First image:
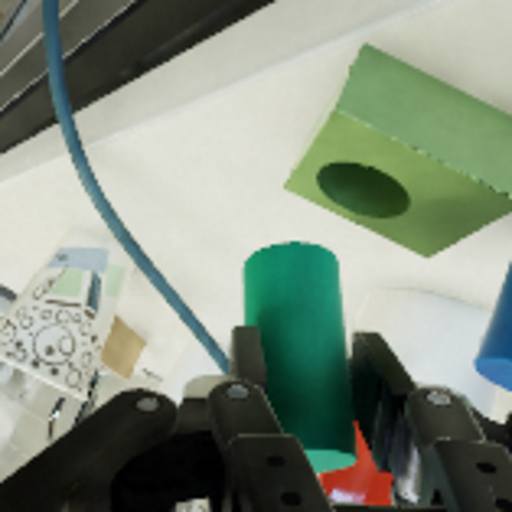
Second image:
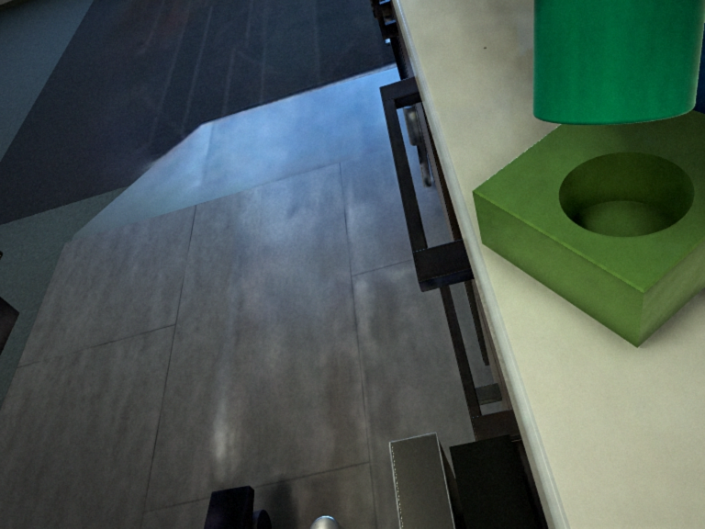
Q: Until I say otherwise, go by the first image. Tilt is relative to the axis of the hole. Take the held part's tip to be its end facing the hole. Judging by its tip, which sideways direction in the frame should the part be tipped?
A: Right
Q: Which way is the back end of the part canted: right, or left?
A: It's canted right.
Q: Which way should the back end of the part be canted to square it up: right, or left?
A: It should be canted left.
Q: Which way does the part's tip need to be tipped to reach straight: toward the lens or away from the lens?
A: Toward the lens, by 12°.
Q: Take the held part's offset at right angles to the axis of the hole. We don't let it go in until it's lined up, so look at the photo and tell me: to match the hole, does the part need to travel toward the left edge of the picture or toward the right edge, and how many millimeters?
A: Toward the right edge, 10.9 mm
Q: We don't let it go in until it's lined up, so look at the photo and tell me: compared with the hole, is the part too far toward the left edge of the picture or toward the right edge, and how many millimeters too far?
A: Toward the left edge, 10.9 mm
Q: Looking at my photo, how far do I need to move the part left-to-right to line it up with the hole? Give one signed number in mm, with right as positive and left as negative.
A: +10.9 mm
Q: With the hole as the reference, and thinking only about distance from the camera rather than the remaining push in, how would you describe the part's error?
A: Further from the camera than the target
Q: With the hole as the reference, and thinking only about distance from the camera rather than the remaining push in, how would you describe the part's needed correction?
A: Closer to the camera
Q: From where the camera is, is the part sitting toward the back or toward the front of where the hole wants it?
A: back
